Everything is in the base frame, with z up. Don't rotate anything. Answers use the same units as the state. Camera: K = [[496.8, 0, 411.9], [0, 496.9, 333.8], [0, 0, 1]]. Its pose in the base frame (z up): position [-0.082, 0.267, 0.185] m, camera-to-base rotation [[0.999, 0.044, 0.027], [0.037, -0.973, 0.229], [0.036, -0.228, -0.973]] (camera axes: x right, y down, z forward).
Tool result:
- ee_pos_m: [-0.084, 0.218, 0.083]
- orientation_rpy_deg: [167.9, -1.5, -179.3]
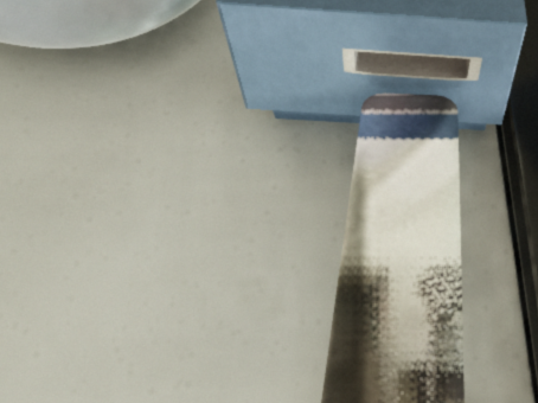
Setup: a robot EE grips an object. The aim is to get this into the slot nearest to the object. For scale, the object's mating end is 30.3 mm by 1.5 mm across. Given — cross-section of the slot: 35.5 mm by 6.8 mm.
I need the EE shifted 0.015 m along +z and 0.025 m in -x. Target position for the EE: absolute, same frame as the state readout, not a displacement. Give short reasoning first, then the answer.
Now at [-0.084, 0.218, 0.083]
Move by [-0.025, 0.000, 0.015]
x: -0.084 - 0.025 = -0.109
y: 0.218 + 0.000 = 0.218
z: 0.083 + 0.015 = 0.098
Answer: [-0.109, 0.218, 0.098]
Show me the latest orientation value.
[167.9, -1.5, -179.3]
